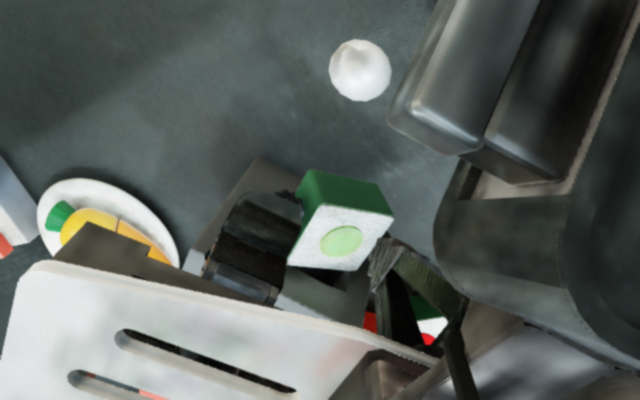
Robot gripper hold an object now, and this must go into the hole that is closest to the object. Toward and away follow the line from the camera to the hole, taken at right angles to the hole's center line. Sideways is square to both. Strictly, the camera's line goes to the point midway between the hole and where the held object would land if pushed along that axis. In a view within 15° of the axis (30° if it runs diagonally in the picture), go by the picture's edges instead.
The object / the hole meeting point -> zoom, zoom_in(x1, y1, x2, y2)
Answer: zoom_in(250, 170, 400, 320)
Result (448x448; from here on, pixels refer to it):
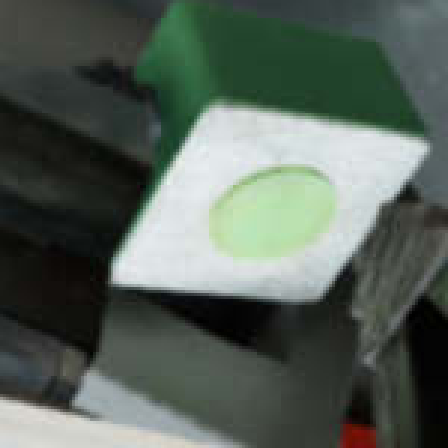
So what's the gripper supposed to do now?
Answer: Turn the object 30° clockwise, as seen from its back end. Then push it straight in.
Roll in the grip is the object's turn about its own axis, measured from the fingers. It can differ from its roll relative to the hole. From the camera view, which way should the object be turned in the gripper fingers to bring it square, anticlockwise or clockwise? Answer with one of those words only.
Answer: clockwise
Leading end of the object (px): [195, 241]
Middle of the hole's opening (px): [185, 255]
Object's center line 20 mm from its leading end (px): [253, 152]
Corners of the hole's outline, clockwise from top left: [94, 148], [310, 261], [284, 371], [44, 248]
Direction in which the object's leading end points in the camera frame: [-0.43, 0.72, 0.55]
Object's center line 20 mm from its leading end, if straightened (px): [251, 153]
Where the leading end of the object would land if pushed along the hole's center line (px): [185, 255]
